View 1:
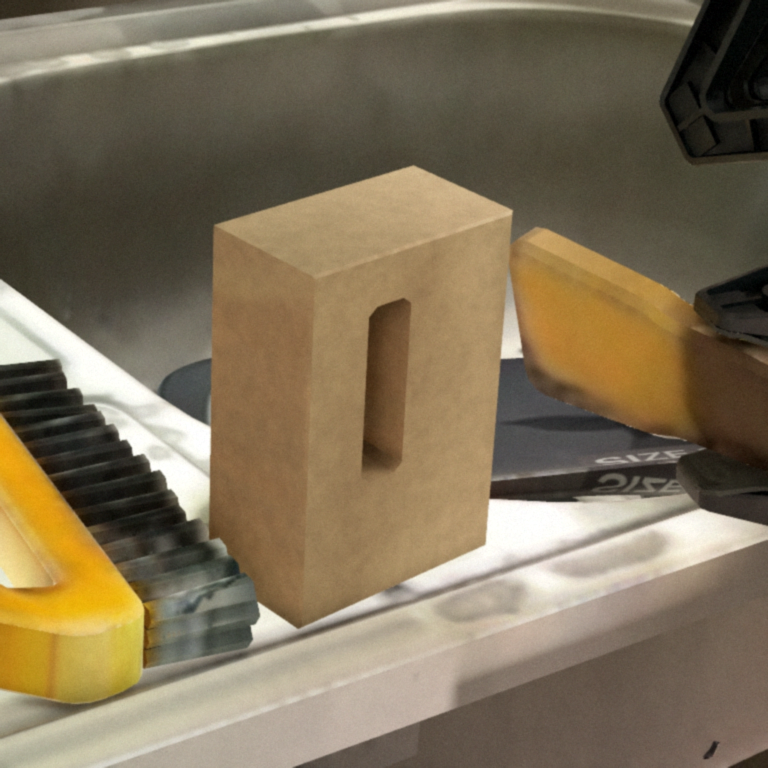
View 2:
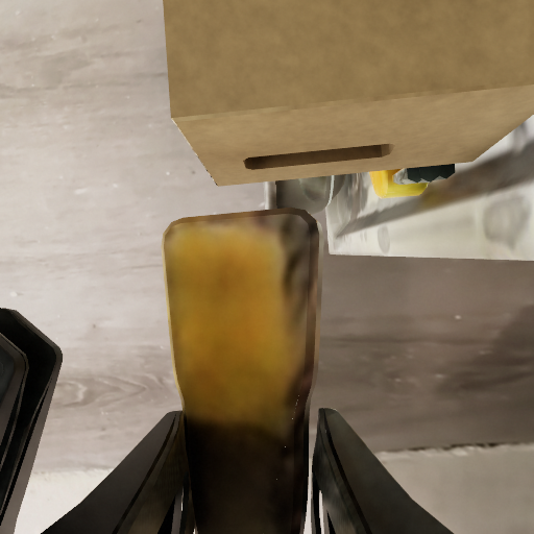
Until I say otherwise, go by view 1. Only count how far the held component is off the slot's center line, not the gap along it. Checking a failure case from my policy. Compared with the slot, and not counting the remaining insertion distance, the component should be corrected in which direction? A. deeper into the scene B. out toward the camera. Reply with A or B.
B
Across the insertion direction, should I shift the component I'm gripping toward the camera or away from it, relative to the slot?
I should shift it toward the camera.
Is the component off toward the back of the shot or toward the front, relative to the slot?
Toward the back
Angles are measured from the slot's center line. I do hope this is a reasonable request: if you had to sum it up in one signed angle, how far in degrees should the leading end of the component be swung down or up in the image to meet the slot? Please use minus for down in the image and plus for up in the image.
+2°
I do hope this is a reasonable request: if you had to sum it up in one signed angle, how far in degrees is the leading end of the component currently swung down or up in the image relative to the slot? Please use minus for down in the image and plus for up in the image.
-2°
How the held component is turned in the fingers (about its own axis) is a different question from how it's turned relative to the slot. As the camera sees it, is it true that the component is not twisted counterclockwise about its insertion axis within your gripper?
No
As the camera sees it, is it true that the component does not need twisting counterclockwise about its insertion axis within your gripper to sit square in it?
Yes
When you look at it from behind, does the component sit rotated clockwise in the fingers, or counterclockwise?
counterclockwise
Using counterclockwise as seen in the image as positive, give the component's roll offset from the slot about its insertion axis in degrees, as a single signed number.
14
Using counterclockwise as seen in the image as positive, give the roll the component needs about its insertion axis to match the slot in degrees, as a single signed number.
-14
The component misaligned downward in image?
No
